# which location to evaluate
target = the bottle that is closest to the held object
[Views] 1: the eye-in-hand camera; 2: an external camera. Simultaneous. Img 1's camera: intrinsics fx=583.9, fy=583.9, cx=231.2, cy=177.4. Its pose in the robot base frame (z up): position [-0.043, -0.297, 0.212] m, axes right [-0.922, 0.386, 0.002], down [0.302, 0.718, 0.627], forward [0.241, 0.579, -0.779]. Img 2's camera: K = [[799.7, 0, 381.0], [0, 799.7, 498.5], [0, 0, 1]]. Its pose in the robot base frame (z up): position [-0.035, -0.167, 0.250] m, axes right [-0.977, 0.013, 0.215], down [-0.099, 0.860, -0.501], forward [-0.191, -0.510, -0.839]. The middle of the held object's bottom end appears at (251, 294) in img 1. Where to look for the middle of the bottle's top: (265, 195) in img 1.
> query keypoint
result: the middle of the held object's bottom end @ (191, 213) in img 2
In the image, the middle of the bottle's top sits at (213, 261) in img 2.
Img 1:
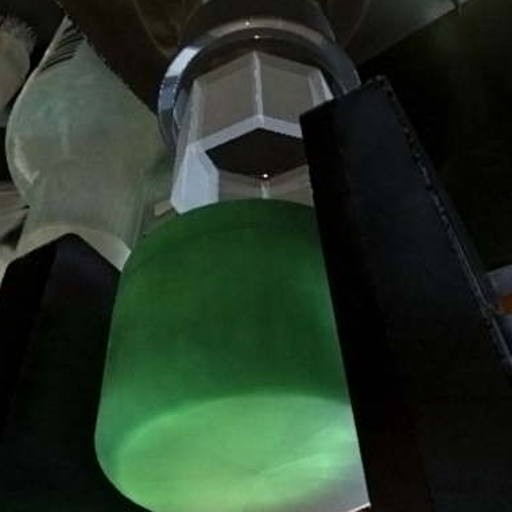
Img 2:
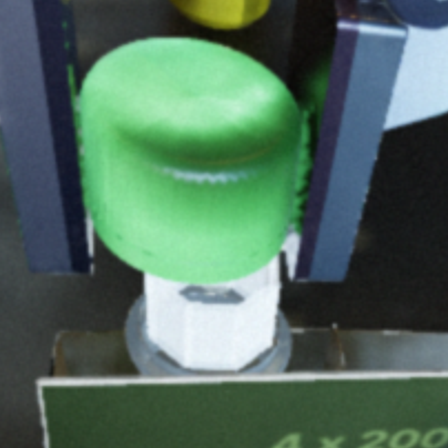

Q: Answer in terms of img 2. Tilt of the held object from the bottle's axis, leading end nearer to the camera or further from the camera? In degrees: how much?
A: 1° further

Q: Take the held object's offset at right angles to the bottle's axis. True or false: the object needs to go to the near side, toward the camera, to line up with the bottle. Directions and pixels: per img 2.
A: False

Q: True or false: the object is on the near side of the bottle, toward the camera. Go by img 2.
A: True

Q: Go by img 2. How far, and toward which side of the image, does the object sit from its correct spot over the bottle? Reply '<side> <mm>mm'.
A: left 3mm

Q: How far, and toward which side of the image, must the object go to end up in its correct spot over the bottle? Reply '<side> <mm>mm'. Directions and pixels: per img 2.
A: right 3mm

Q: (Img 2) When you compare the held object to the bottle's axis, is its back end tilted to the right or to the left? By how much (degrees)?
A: 0°
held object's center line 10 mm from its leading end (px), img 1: (256, 387)
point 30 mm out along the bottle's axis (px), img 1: (285, 481)
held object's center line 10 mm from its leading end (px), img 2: (193, 149)
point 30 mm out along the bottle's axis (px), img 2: (223, 67)
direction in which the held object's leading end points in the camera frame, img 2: [-0.22, 0.49, 0.84]
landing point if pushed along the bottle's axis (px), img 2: (190, 272)
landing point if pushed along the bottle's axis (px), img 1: (248, 220)
